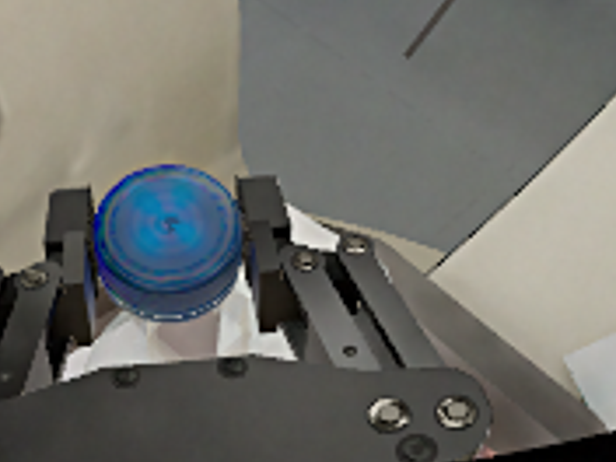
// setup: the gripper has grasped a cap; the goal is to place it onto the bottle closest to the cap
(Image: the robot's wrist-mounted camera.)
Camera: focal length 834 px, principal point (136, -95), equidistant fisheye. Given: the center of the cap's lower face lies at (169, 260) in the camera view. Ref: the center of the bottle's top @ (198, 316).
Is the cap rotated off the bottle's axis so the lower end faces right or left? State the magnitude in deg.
0°

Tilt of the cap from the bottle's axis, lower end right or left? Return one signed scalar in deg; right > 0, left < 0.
0

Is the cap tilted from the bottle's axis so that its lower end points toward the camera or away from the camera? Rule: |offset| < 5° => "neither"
away

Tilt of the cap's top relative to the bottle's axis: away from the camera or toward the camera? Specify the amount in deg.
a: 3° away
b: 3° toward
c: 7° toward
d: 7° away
c

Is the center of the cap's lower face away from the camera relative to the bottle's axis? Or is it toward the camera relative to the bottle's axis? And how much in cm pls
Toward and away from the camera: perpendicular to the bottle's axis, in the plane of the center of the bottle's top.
0.15 cm away

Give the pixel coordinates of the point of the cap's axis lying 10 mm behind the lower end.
(168, 239)

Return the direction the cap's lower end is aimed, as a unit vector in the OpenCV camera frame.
[0.05, 0.77, 0.63]

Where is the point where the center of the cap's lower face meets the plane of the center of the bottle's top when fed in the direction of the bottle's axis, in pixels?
(170, 311)
